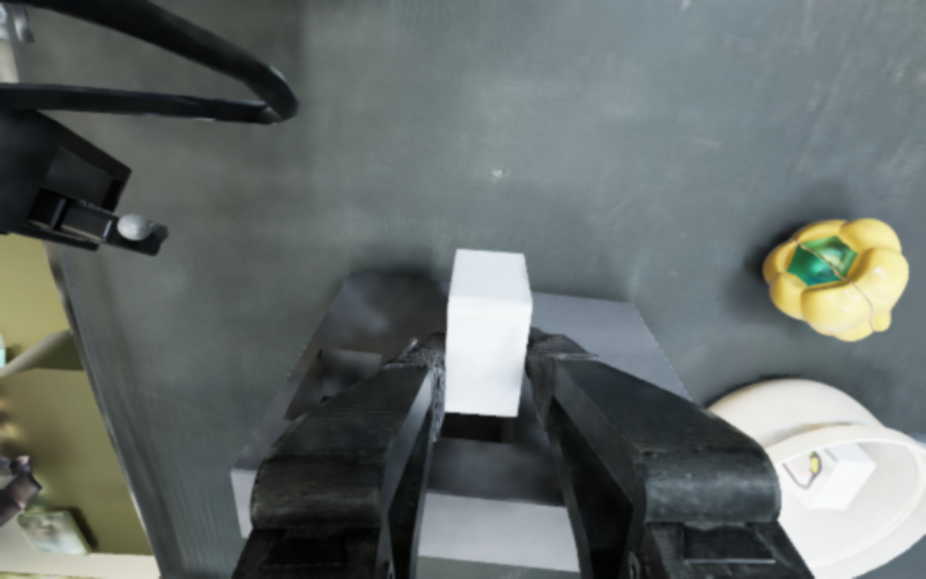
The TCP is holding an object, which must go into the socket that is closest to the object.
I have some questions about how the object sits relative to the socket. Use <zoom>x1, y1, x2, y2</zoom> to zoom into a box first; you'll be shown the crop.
<zoom>270, 190, 570, 490</zoom>
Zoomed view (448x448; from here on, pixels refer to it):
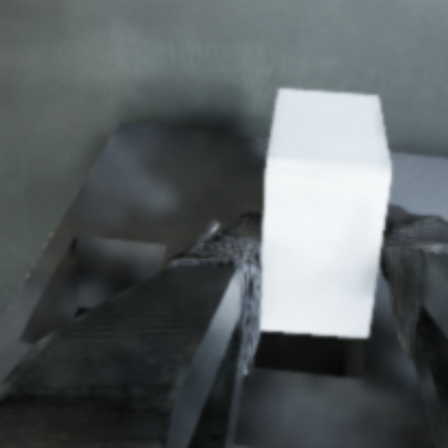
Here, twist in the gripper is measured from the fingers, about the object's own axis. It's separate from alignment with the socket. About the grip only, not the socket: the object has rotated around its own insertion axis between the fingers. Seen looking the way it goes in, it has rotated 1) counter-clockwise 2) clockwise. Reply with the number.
2
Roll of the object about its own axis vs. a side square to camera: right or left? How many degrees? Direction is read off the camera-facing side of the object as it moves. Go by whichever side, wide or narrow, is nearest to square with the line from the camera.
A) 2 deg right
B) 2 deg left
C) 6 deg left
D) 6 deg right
A
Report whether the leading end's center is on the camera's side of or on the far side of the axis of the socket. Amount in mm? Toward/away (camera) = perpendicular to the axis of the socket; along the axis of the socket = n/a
0.0 mm
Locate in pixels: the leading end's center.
(314, 281)
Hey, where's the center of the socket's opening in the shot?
(309, 311)
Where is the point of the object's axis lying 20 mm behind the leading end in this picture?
(321, 204)
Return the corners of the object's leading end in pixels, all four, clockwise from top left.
(271, 232), (359, 238), (367, 342), (257, 334)
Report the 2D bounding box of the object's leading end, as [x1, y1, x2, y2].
[257, 232, 367, 342]
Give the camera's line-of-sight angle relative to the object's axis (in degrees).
52
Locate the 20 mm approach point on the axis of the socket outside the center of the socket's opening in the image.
(321, 239)
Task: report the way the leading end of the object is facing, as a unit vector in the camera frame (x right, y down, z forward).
[-0.06, 0.89, 0.45]
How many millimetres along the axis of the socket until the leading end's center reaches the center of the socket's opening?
8.6 mm
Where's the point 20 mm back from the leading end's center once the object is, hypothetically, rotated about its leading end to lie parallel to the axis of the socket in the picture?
(326, 205)
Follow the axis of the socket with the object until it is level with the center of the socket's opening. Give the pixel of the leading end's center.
(309, 311)
